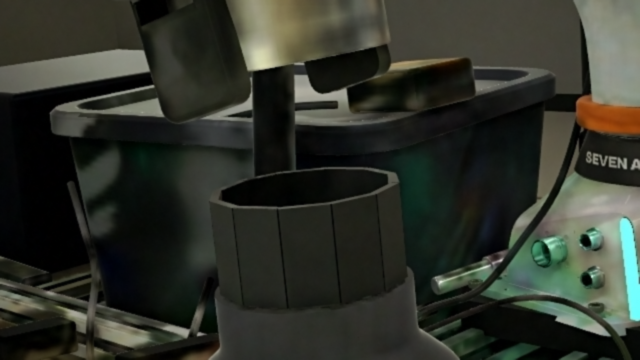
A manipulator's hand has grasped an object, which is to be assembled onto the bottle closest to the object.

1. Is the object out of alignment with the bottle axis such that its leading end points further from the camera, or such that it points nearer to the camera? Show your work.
If it were straight, the object would be seen about 85° from end-on
It's seen about 89° from end-on
Its top leans 89 - 85 = 4° further from the camera, so its leading end points nearer to the camera
Final answer: Nearer
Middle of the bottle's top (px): (304, 185)
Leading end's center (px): (282, 63)
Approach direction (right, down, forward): [0.09, 0.98, 0.18]
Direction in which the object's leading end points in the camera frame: [0.19, 0.98, 0.12]
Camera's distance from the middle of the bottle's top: 28.5 cm
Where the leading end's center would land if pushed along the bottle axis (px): (294, 185)
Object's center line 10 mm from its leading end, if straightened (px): (277, 18)
